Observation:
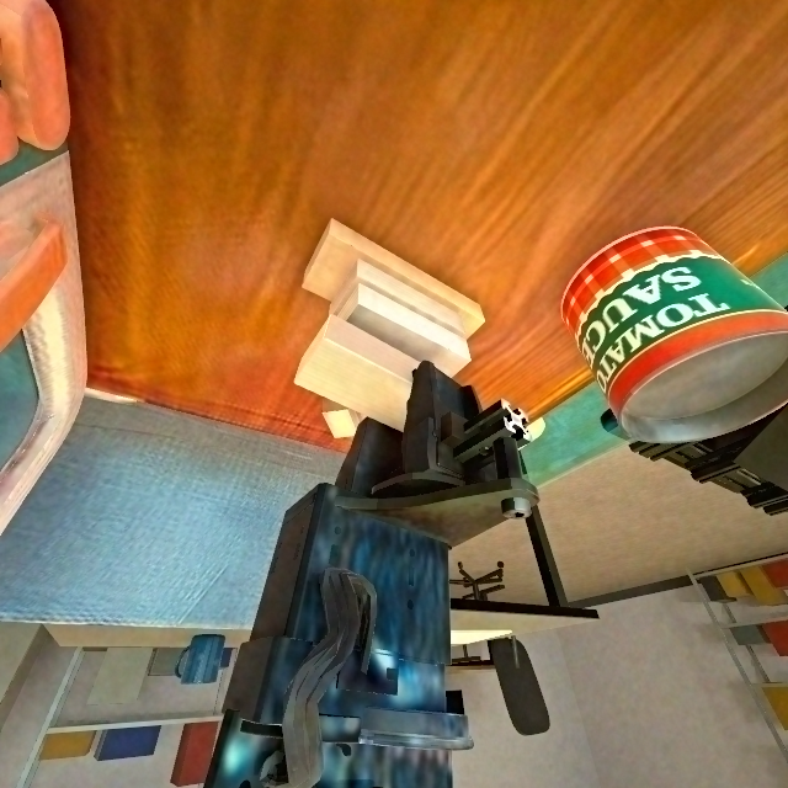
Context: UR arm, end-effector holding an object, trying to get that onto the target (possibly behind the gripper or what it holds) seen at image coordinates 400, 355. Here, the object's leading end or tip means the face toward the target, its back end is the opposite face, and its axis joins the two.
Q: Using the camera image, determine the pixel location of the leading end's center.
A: (379, 369)
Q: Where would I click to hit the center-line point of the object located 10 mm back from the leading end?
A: (377, 386)
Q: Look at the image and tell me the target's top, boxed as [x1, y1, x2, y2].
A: [325, 302, 472, 395]
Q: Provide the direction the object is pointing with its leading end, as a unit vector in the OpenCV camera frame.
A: [0.07, -0.75, 0.66]
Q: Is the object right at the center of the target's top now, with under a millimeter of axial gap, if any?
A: No
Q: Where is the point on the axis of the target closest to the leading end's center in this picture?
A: (402, 371)
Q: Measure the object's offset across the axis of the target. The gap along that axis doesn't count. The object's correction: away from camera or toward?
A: Away from the camera.
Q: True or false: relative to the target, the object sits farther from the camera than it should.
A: False
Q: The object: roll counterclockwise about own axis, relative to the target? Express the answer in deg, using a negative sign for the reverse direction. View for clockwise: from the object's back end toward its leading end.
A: -0.1
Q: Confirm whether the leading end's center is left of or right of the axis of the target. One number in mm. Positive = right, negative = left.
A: -9.9
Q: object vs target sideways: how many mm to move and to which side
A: 9.9 mm, right
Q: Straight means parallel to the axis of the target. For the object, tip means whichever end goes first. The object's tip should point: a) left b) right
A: a
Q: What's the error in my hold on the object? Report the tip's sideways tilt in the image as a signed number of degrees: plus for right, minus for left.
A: 6.4°
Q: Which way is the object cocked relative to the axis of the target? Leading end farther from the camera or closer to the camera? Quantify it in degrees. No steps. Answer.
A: Farther, 1.3°
